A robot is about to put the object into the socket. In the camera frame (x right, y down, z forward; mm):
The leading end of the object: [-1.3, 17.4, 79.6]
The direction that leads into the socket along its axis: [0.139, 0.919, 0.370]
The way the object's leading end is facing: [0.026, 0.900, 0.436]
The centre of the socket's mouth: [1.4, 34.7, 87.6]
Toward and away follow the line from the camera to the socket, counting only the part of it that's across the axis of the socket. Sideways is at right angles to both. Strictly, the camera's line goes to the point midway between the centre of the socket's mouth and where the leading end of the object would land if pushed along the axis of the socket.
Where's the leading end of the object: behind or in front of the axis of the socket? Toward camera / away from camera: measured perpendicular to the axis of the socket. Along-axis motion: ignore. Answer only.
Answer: In front
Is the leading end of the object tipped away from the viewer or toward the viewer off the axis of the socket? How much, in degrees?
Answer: Away, 5 deg
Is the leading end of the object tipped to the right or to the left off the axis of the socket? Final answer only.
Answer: Left
